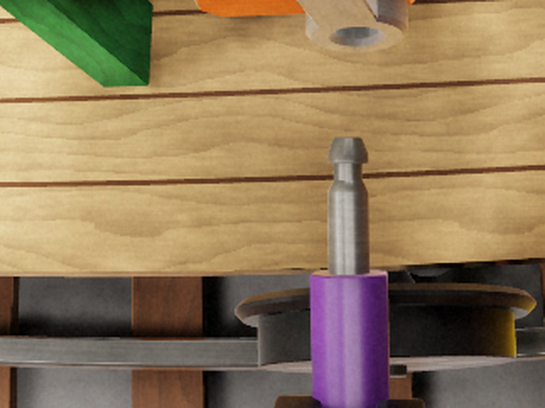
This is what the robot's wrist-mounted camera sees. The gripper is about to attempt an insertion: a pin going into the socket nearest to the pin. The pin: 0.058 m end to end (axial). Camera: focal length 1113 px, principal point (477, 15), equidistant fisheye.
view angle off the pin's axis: 89°
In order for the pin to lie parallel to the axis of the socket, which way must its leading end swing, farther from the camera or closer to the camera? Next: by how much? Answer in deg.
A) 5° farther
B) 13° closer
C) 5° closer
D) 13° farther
D
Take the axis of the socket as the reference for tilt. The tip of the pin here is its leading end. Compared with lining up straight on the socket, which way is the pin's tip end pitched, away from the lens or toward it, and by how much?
Toward the lens, 13°
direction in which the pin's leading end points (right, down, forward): [-0.01, -0.99, 0.13]
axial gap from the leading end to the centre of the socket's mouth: 14 mm
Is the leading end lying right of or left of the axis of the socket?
left
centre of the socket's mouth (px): (356, 36)
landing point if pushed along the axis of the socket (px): (345, 44)
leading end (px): (347, 137)
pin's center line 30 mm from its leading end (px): (350, 342)
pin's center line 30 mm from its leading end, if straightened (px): (354, 344)
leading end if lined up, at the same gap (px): (359, 131)
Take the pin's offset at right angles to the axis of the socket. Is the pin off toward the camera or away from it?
away
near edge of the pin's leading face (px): (347, 137)
